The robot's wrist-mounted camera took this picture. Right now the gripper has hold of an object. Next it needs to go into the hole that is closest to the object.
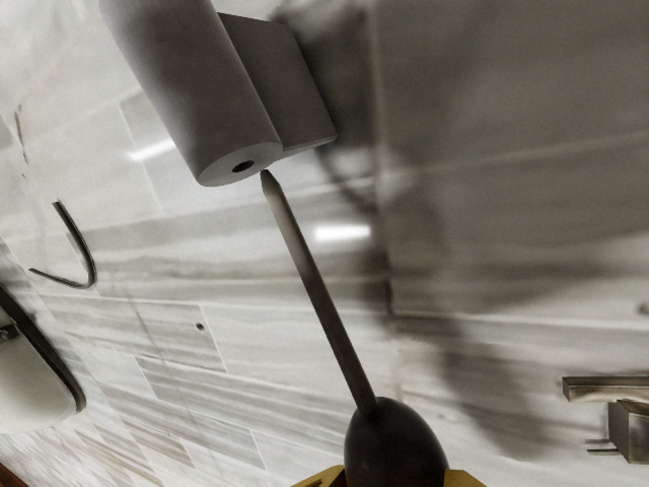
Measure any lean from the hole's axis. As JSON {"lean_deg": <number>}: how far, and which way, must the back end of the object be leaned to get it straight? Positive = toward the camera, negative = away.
{"lean_deg": -15.1}
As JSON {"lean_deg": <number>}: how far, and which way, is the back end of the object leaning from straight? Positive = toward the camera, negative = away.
{"lean_deg": 15.1}
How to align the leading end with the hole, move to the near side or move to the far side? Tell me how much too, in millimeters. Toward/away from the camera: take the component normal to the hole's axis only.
Near side, 4.5 mm
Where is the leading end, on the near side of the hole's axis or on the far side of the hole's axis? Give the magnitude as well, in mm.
Far side, 4.5 mm
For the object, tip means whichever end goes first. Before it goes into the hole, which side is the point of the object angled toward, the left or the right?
It's angled toward the right.
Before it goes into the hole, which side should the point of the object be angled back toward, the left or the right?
It should be angled back toward the left.
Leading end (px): (264, 171)
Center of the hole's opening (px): (243, 166)
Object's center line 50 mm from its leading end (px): (324, 309)
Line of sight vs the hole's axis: 73.2 degrees
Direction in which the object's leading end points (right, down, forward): [-0.41, -0.91, 0.10]
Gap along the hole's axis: 2.9 mm
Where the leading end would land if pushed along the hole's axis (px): (260, 164)
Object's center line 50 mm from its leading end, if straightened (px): (328, 295)
